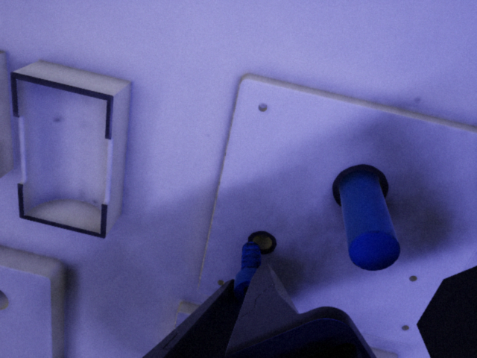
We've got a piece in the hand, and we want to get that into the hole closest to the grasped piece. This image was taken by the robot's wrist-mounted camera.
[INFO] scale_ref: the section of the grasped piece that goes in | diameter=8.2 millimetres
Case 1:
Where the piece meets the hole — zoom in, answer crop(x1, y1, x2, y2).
crop(220, 220, 320, 320)
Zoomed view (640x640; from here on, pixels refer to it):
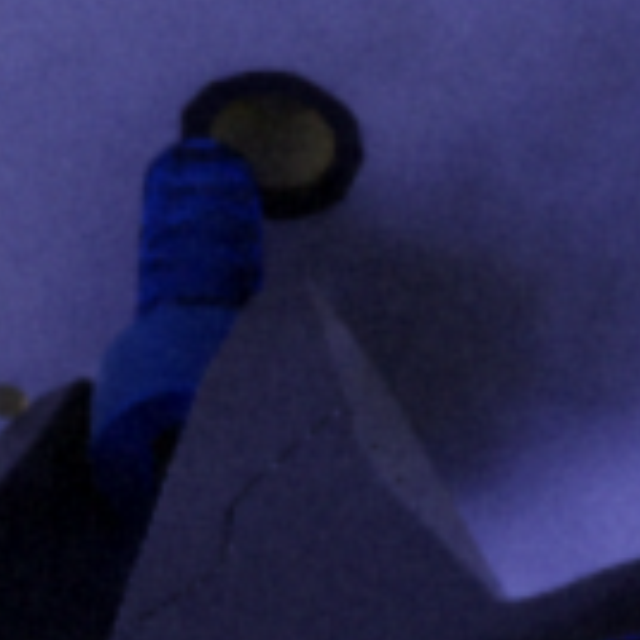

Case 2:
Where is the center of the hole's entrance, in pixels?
(271, 145)

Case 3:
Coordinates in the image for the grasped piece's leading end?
(202, 187)

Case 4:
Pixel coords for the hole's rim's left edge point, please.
(208, 135)

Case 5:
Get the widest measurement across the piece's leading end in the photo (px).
120 px

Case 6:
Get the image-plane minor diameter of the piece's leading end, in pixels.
97 px

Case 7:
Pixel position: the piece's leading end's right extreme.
(262, 194)

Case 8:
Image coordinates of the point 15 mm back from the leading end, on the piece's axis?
(199, 327)

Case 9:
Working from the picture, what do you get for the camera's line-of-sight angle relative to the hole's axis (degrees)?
37°

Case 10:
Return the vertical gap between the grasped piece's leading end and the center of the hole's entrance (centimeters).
0.34 cm

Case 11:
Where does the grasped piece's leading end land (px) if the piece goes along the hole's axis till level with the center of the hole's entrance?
(207, 158)

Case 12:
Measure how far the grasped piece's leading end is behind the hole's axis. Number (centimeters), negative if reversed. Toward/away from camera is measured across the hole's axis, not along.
0.19

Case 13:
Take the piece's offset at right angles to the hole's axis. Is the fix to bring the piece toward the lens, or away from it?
Toward the lens, 1.9 mm.

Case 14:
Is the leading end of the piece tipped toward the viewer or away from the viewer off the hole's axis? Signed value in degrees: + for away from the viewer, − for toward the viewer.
2

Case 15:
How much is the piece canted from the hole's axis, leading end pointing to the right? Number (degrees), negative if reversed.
-5

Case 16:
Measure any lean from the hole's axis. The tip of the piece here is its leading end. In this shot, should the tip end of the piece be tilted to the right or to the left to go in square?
It should be tilted to the right.
